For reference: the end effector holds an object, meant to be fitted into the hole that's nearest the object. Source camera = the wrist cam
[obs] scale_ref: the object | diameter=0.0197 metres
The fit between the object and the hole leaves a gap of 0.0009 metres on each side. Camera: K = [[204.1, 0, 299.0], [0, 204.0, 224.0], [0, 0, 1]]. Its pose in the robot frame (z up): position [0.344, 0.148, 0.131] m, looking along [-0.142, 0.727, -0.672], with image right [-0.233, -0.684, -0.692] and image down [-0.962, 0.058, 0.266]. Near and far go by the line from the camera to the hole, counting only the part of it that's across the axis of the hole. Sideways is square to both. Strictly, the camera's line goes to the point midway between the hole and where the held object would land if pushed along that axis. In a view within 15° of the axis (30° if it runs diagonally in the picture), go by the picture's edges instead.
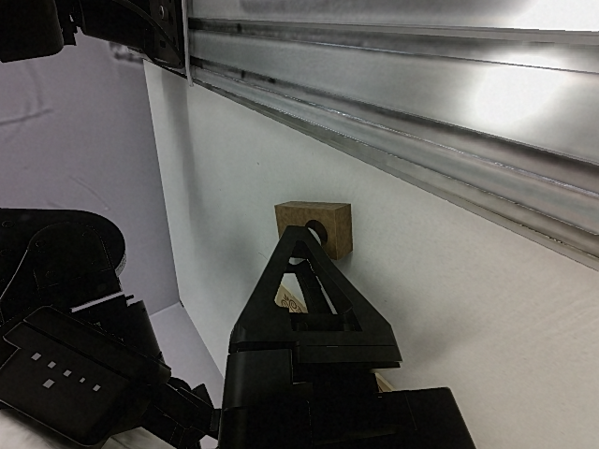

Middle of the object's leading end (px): [311, 240]
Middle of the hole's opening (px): [315, 234]
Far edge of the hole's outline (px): [306, 238]
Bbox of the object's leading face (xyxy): [302, 227, 321, 252]
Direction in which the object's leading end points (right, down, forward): [0.75, -0.34, 0.57]
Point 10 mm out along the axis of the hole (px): [306, 238]
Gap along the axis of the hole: 2 mm
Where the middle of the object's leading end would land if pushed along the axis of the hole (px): [313, 239]
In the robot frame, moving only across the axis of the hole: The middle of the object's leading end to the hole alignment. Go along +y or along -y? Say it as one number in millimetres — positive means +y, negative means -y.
-3
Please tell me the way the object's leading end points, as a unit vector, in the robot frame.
[0.07, -0.11, -0.99]
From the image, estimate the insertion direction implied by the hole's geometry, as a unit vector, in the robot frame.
[0.00, 0.00, -1.00]
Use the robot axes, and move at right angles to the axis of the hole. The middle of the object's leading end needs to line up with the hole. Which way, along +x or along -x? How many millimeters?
4 mm +x
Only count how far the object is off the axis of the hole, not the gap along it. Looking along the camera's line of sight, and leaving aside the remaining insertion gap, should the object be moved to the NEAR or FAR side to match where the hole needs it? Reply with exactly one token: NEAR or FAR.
NEAR
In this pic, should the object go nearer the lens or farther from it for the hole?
Nearer
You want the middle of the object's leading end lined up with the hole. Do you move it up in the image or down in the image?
Up
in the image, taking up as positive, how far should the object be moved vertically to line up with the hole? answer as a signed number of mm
+3 mm
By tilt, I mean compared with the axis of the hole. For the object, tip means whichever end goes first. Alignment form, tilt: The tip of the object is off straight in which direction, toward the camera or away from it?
The tip is off straight by 7.4° toward the camera.
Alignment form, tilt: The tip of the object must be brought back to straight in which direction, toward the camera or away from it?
The tip must be brought back 7.4° away from the camera.
